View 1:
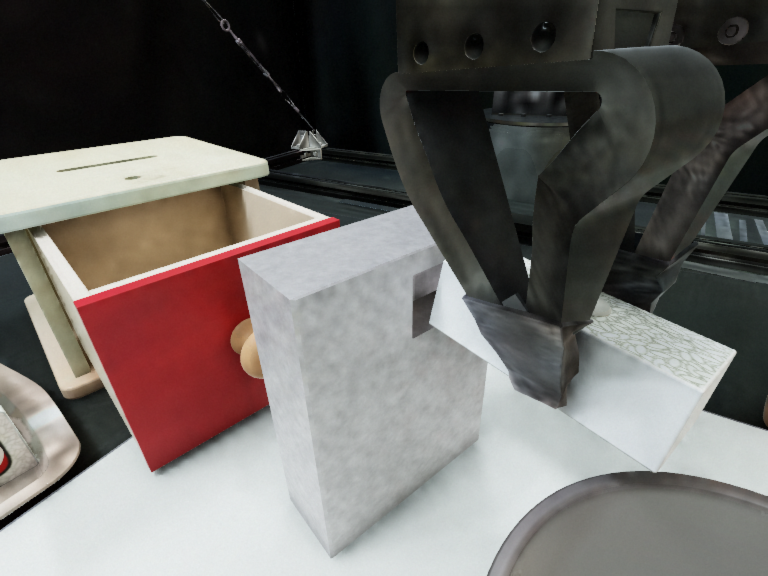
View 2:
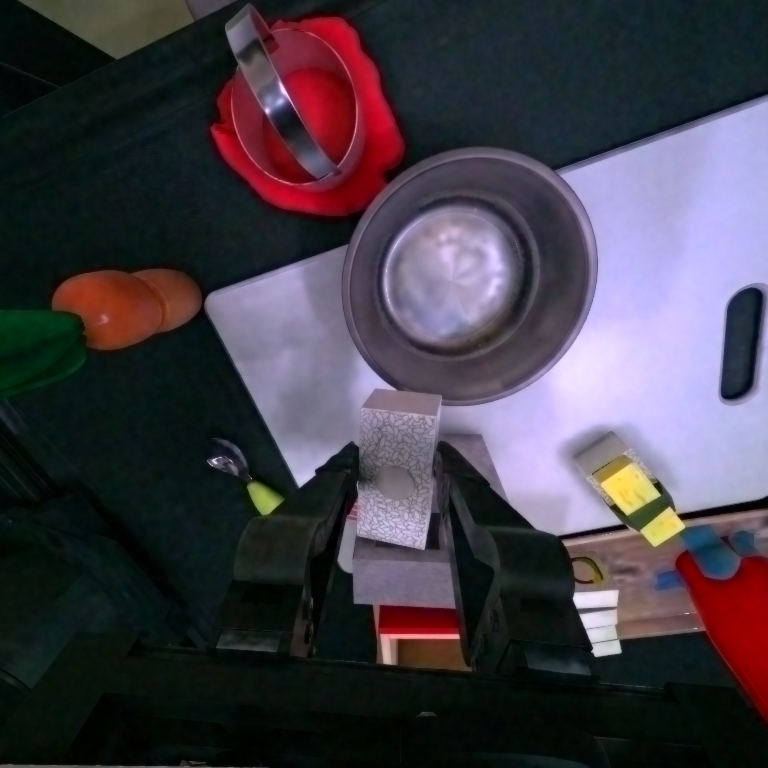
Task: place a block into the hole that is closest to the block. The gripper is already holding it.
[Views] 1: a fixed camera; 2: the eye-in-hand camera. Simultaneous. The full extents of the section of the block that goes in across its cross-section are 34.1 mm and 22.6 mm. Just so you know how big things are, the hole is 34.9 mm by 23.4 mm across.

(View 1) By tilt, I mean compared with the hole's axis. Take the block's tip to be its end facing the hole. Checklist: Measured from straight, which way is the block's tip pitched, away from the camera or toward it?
The tip is pitched 2° toward the camera.
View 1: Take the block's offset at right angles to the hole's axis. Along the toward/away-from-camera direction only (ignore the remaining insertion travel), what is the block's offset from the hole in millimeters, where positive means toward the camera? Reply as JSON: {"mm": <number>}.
{"mm": -6.2}
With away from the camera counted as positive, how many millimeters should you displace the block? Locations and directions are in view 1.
-6.2 mm
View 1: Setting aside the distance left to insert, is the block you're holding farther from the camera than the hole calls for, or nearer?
Farther
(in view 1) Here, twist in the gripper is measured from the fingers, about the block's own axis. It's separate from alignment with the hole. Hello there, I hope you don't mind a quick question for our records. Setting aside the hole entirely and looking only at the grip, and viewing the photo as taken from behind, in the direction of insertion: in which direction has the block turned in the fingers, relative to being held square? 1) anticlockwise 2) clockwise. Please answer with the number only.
2
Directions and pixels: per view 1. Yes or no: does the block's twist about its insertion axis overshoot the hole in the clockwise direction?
Yes
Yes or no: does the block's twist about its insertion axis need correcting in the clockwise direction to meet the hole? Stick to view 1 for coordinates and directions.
No
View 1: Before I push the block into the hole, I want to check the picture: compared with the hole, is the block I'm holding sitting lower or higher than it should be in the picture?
higher
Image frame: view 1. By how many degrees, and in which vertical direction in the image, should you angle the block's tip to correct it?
2° down
